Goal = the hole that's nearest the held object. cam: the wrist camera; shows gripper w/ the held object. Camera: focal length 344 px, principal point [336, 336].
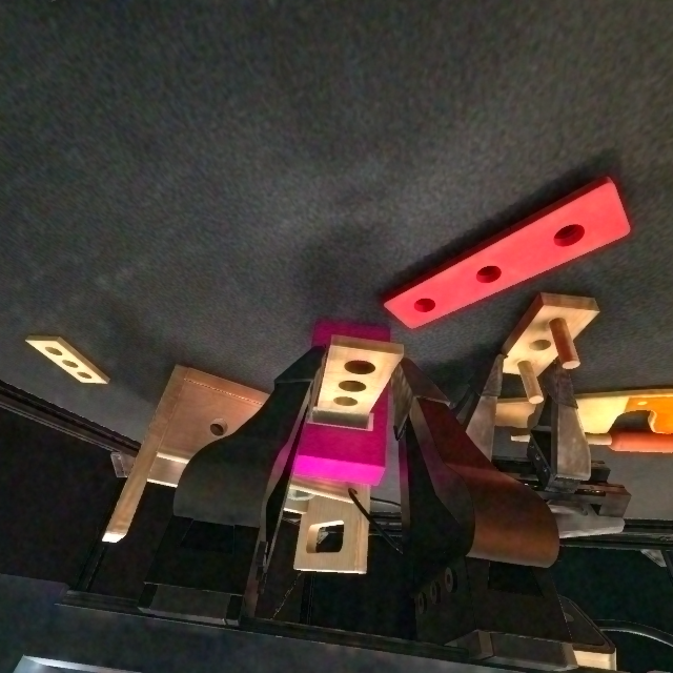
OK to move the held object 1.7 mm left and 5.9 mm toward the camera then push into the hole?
No. Tilt the held object's rear end 6.4 degrees left and 4.6 degrees away from the camera, pivoting on its leading end. Twist it 2.2 degrees clockwise, as seen from its rear end. Then make that move, and slide it straight in.
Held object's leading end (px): [343, 406]
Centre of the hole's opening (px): [339, 417]
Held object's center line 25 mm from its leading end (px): [349, 389]
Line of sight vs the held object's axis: 21.5 degrees
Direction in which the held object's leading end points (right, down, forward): [-0.12, 0.52, 0.85]
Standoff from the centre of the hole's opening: 1.9 mm
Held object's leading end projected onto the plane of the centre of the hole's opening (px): [342, 408]
